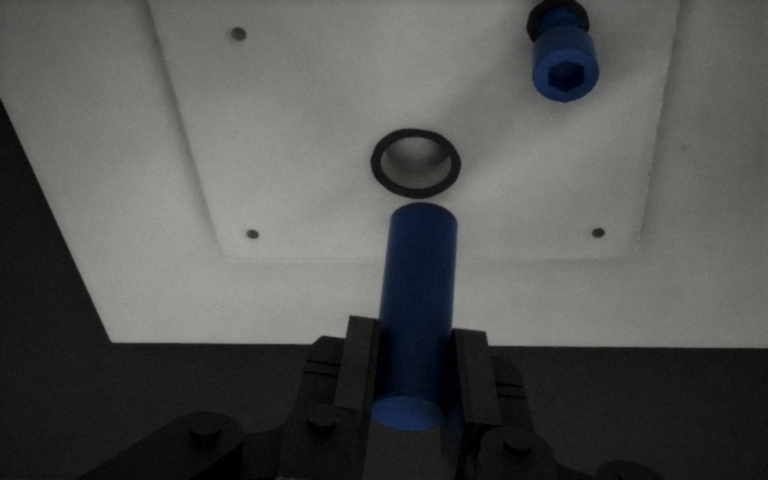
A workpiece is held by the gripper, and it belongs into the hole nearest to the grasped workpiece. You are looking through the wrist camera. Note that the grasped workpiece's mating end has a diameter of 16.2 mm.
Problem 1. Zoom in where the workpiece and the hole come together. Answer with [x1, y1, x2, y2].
[260, 70, 670, 480]
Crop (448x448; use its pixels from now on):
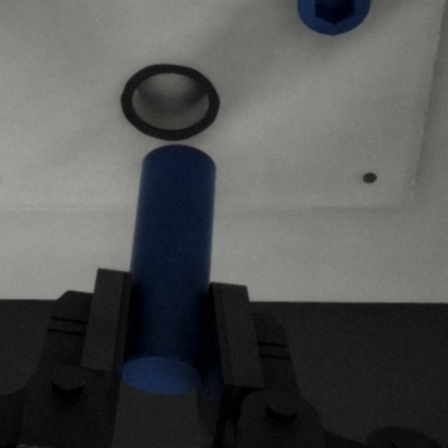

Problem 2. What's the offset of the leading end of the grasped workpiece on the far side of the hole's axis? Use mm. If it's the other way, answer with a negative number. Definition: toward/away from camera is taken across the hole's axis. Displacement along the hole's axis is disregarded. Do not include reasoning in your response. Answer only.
5.7

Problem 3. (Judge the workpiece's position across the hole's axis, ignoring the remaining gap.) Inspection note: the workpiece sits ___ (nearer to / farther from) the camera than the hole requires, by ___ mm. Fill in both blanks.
Farther from, 5.7 mm

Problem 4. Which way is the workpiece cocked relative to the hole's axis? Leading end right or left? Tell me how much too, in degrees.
1.3° right

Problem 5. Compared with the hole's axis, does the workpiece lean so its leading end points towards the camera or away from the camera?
towards

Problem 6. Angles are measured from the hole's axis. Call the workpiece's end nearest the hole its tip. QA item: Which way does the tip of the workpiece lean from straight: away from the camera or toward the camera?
The tip leans 7.4° toward the camera.

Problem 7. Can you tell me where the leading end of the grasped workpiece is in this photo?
(179, 167)

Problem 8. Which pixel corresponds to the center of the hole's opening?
(170, 103)

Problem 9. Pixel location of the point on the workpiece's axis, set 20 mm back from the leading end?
(172, 243)

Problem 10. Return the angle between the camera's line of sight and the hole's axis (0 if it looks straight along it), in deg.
40.0

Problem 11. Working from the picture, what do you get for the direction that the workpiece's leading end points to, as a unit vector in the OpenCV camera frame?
[0.09, -0.79, 0.61]

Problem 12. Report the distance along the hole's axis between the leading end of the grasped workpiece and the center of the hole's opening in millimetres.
14.2 mm

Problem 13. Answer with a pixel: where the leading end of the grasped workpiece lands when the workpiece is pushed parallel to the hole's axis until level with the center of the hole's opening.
(181, 123)

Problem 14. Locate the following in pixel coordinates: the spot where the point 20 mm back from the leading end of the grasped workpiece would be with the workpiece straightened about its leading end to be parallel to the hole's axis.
(175, 235)
